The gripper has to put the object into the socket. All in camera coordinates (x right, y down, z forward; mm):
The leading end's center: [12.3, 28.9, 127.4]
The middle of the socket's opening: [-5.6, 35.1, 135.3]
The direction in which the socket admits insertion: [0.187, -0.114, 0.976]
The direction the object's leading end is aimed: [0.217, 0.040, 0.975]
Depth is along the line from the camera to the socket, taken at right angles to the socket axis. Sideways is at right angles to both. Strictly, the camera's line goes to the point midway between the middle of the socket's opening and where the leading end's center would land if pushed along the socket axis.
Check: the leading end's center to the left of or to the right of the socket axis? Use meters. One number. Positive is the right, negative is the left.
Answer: 0.0146
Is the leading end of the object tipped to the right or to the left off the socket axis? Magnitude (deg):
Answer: 5° right
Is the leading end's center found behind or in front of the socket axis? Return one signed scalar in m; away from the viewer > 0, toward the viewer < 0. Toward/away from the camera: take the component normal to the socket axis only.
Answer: -0.0140
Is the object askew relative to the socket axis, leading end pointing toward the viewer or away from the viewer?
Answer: Away
